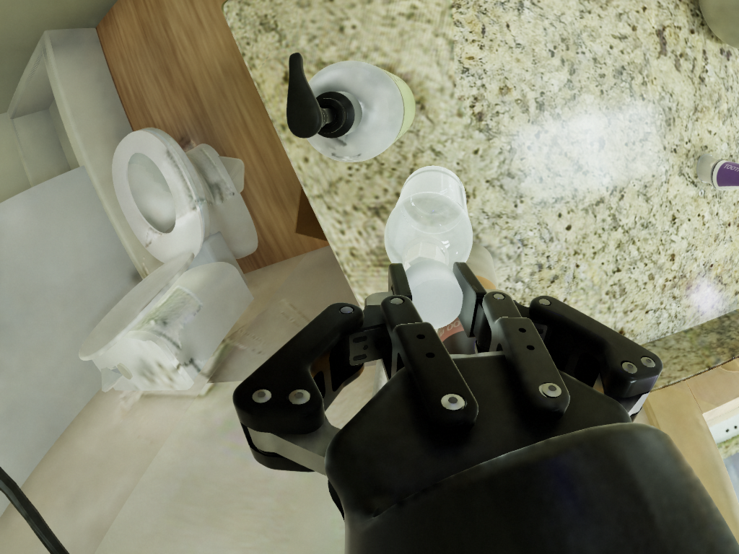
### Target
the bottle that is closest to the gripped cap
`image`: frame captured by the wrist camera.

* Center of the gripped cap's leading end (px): [427, 285]
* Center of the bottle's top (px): [423, 273]
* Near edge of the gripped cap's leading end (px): [430, 259]
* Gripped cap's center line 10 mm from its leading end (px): [431, 296]
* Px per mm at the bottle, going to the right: 1.8
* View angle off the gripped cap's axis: 32°
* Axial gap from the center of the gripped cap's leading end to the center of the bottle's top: 16.8 mm
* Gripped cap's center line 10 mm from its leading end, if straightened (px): [426, 296]
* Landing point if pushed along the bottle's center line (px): [429, 269]

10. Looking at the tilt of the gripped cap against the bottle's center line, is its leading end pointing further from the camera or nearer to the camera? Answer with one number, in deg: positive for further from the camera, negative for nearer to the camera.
+2

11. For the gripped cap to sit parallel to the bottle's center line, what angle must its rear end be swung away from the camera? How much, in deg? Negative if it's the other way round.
+2

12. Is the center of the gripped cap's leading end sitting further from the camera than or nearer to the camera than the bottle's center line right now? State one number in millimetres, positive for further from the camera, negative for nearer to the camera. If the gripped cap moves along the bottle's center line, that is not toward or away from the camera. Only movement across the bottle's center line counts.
-2.8

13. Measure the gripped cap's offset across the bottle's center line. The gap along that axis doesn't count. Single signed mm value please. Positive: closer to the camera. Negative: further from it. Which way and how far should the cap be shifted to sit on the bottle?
-2.8

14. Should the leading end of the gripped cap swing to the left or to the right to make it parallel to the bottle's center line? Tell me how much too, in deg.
Right, 14°
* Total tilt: 14°
